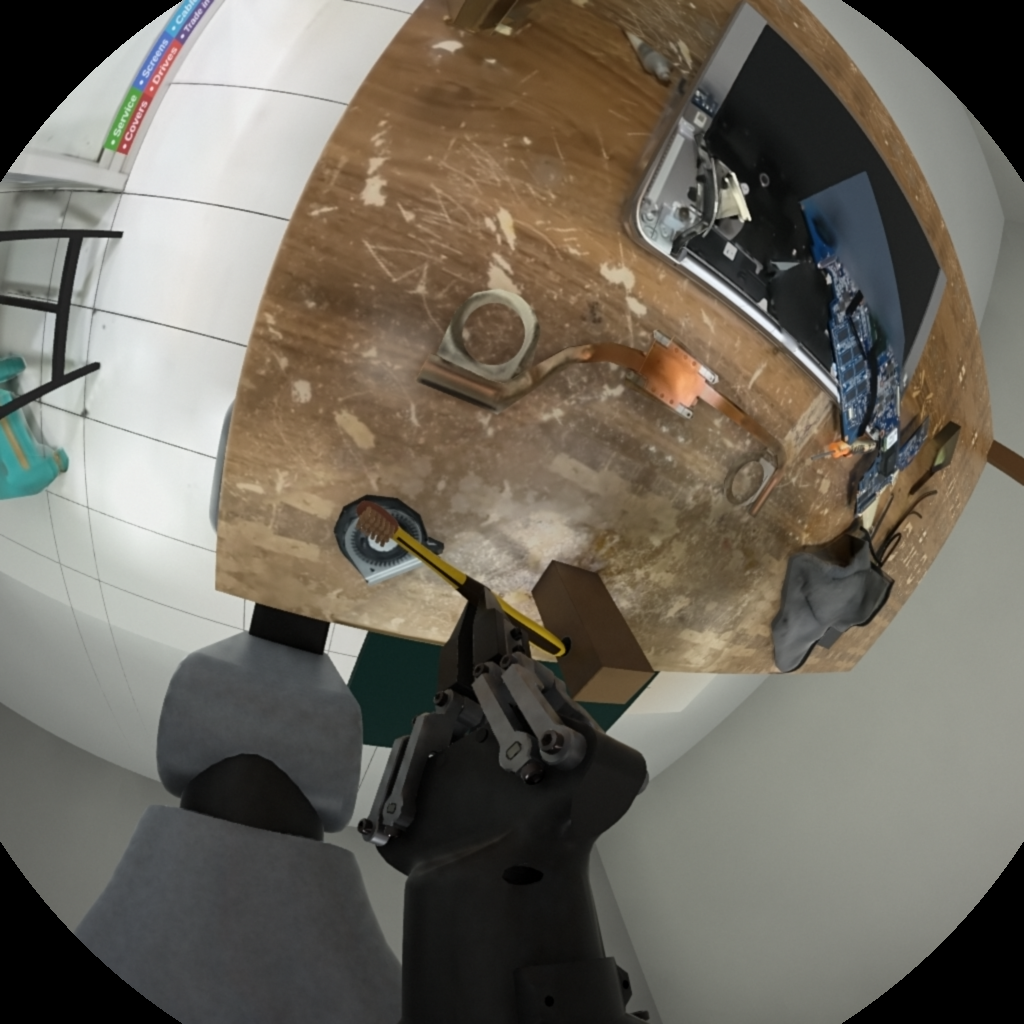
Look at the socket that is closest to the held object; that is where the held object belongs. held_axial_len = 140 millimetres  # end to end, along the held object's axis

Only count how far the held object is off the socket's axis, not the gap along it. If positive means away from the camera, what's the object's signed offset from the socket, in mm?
-3 mm

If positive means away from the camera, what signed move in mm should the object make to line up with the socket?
+3 mm

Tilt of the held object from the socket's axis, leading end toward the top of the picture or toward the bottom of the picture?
Down

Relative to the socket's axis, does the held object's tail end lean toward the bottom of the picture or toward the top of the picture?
Up

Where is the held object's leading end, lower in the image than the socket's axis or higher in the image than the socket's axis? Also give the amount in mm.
4 mm lower

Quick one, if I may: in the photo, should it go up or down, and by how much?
Up, 4 mm

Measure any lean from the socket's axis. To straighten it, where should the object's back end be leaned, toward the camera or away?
It should be leaned away from the camera.

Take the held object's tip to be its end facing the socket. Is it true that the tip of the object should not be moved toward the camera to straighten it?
No

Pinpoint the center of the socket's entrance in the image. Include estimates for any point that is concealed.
[564, 646]

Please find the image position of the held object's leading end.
[562, 652]

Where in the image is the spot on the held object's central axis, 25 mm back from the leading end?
[534, 634]

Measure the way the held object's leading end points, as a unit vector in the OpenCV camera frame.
[0.67, 0.60, 0.44]

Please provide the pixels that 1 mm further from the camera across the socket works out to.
1.0

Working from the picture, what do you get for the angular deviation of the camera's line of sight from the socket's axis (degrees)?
54

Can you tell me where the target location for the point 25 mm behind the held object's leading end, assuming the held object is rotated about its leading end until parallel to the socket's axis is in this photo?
[525, 646]

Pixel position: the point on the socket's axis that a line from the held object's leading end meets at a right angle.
[560, 645]

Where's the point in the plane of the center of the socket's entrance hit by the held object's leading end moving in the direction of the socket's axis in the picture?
[567, 653]
